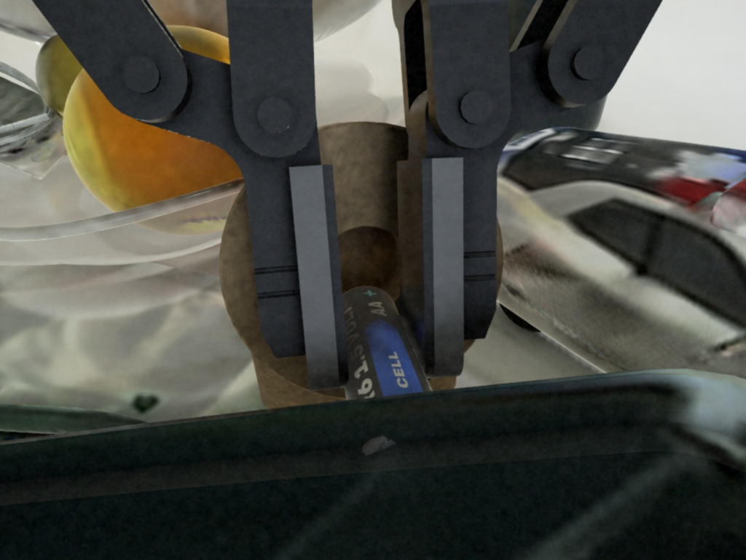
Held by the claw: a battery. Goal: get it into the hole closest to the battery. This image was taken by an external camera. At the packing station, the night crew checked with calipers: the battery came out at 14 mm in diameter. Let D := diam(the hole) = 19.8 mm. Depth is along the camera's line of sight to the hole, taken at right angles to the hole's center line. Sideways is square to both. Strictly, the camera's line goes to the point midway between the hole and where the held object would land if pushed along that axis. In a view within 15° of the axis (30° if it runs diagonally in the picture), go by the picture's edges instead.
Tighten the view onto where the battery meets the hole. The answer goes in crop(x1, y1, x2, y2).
crop(260, 130, 530, 400)
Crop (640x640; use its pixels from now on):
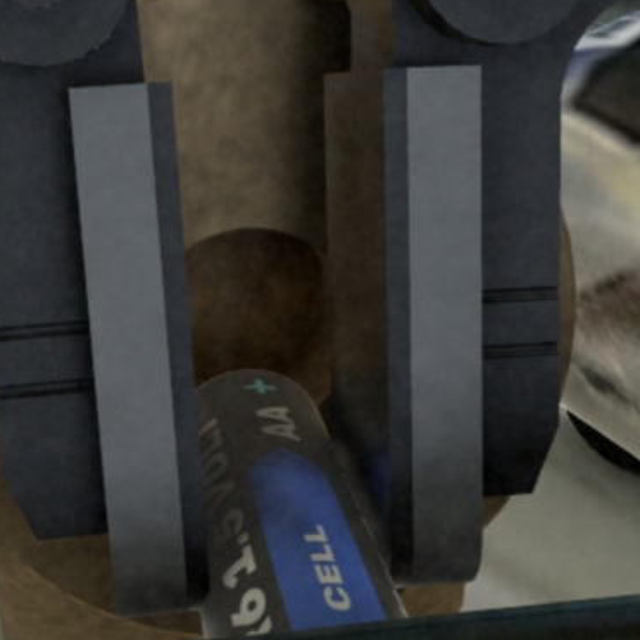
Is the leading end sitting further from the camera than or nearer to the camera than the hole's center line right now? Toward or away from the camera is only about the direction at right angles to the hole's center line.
Further
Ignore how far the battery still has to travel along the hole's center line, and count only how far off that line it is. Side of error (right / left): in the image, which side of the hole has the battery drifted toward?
Left
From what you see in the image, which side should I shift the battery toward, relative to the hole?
The right
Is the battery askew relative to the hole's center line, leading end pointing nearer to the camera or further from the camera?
Nearer
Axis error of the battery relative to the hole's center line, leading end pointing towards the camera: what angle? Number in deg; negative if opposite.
7
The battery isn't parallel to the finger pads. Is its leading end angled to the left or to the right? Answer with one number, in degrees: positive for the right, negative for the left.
0
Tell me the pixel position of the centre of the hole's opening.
(250, 332)
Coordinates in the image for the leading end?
(244, 433)
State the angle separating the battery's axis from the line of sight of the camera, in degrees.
26°
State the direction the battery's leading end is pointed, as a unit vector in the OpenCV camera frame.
[-0.14, -0.37, 0.92]
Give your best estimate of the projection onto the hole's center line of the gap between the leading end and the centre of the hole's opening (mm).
5.5 mm
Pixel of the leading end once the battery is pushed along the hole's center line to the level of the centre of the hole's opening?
(238, 415)
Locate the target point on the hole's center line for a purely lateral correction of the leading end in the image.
(257, 347)
